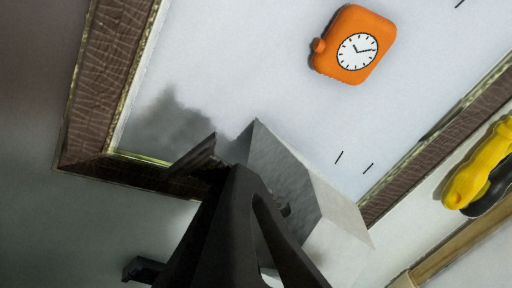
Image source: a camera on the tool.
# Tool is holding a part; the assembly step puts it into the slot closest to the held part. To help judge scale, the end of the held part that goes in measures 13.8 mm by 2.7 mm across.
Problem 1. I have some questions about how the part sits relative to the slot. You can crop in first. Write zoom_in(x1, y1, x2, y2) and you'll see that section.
zoom_in(190, 140, 320, 270)
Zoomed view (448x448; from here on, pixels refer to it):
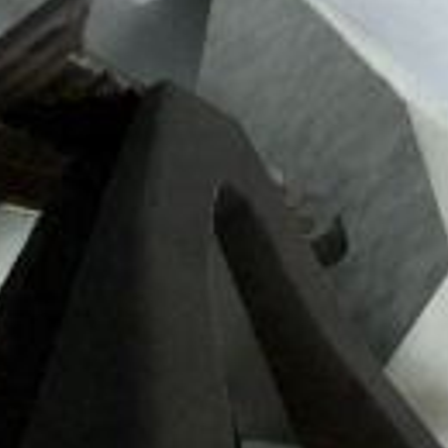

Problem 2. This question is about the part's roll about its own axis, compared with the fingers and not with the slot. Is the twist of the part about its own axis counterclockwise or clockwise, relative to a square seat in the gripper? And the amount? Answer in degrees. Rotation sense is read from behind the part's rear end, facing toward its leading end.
1° counterclockwise

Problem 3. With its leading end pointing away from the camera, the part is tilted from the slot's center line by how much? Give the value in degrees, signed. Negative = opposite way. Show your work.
If it were straight, the part would be seen about 48° from end-on
It's seen about 47° from end-on
Its rear end leans 48 - 47 = 1° towards the camera, so its leading end points away from the camera
Answer: 1

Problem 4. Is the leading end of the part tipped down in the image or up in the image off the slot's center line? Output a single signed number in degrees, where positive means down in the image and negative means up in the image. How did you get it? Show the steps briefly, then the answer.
Leading end at (296, 229)
50 mm back along its center line: (18, 74)
If it were straight, that would be at (19, 63)
The difference has a component of 9.9 px down in the image
At about 8.71 px/mm, that's 9.9 / 8.71 = 1.1 mm
Its rear end leans asin(1.1 / 50) = 1° that way, so its leading end points up in the image
Answer: -1

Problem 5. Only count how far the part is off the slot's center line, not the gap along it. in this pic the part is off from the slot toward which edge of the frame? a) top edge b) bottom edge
a

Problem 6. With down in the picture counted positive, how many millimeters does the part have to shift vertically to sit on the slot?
4.3 mm

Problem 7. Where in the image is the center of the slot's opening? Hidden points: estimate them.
(295, 265)

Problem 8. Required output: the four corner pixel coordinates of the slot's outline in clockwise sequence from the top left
(244, 275), (340, 212), (350, 254), (250, 317)

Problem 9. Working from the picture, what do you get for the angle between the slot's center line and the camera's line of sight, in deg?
47

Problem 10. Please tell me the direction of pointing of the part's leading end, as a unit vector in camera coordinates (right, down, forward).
[0.67, 0.46, 0.58]

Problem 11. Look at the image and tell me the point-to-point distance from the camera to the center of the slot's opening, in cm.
18.1 cm

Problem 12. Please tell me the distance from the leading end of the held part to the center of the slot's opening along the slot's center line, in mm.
2.9

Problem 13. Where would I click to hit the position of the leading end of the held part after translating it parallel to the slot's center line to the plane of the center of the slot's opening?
(310, 237)
